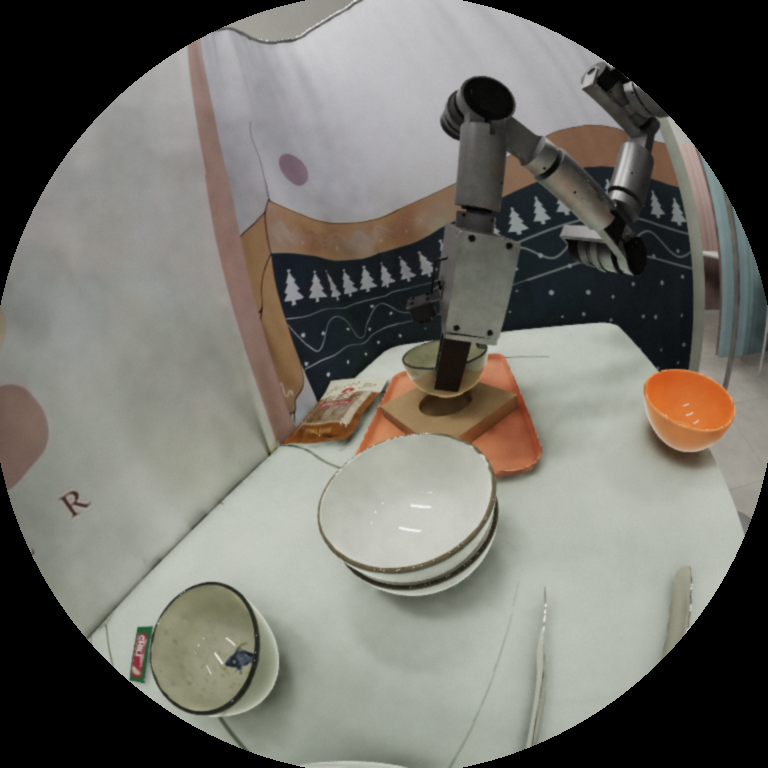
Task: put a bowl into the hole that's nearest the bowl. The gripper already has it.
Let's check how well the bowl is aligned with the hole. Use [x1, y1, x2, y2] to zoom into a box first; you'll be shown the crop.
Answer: [370, 330, 490, 450]
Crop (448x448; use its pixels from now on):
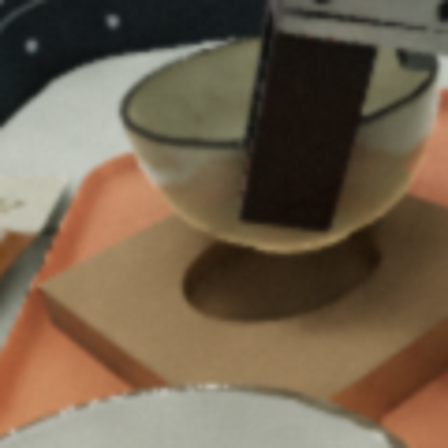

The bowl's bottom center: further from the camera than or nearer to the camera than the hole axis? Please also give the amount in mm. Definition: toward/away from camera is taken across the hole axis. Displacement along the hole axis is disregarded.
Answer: Can't tell exactly from this view: probably between 11.0 mm further and 23.0 mm further. A closer look or another angle would help.

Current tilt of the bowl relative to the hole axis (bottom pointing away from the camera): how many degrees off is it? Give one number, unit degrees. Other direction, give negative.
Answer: 0

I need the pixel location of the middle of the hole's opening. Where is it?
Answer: (281, 263)

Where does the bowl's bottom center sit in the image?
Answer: (300, 222)

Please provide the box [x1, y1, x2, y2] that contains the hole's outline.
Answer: [182, 212, 383, 322]

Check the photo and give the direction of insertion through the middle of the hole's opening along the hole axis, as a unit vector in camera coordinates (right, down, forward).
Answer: [0.31, 0.87, 0.38]

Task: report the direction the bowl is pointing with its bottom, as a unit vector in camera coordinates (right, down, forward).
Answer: [0.24, 0.89, 0.39]

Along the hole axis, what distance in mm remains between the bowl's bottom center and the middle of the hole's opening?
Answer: 7.4 mm

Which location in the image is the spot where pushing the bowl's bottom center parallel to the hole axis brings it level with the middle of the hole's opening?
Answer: (304, 239)

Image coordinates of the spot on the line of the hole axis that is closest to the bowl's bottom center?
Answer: (277, 246)
